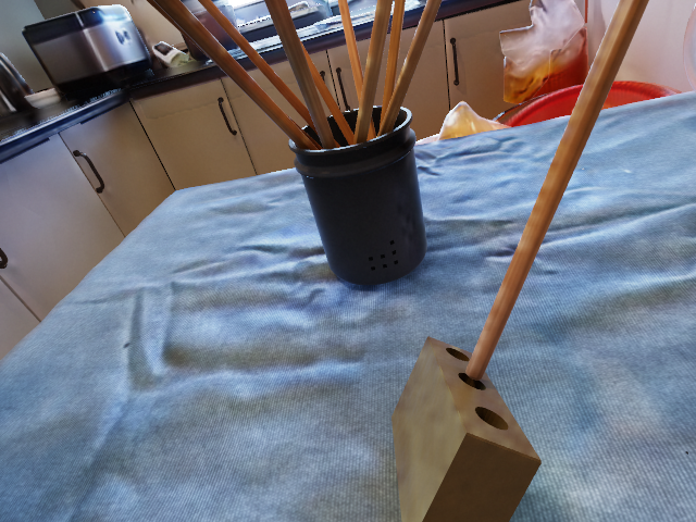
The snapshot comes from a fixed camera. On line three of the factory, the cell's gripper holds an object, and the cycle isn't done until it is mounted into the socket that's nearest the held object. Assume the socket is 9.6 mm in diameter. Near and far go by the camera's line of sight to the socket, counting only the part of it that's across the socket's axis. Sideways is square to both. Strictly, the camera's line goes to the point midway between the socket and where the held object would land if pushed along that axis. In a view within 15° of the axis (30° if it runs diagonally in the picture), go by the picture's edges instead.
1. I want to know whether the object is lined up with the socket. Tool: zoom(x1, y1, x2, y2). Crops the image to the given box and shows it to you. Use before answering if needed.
zoom(420, 300, 540, 420)
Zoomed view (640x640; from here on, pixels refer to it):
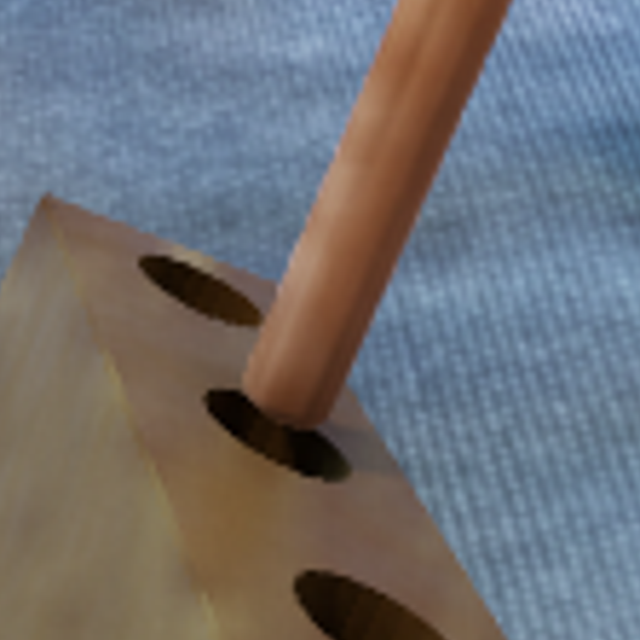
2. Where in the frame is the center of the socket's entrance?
(276, 433)
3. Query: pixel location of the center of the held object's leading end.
(279, 414)
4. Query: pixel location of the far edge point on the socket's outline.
(287, 411)
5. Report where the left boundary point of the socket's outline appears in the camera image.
(204, 393)
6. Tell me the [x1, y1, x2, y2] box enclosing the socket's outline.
[203, 388, 350, 481]
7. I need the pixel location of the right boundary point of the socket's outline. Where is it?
(350, 474)
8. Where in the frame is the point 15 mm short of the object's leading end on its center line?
(370, 198)
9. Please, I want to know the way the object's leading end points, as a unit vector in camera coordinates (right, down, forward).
[-0.34, 0.93, 0.14]
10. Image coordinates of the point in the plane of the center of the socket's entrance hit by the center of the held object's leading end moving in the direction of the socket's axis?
(273, 426)
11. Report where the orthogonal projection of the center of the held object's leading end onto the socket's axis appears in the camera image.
(282, 421)
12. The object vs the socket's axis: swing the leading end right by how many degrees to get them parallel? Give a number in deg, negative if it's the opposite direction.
-3
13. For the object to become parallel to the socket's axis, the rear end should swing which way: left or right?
right
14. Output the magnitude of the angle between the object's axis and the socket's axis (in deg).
3
